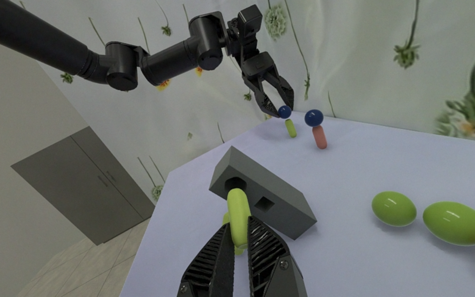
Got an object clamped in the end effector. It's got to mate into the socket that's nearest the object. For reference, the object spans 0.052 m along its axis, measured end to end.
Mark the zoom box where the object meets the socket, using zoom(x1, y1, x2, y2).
zoom(160, 150, 280, 270)
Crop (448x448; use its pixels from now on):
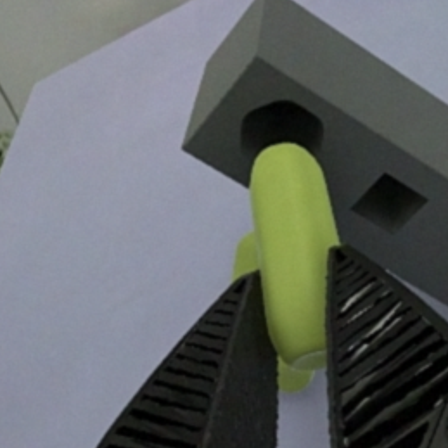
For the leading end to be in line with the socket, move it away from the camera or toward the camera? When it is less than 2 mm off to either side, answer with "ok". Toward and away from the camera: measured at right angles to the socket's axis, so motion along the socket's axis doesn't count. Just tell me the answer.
ok
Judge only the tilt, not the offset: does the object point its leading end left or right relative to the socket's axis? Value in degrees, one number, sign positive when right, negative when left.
-12
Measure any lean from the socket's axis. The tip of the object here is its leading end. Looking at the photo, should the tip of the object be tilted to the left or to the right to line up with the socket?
To the right.
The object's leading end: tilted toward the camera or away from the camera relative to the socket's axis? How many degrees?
Toward, 20°
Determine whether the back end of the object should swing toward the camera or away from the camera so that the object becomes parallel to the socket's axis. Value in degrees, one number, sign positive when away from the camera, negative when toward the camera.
-20
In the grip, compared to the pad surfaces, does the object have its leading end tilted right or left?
Left
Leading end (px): (281, 156)
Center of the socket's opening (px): (281, 138)
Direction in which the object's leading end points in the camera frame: [-0.16, -0.67, 0.72]
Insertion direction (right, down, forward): [0.02, -0.38, 0.93]
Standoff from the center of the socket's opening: 8.5 mm
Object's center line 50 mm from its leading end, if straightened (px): (272, 305)
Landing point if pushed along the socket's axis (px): (281, 138)
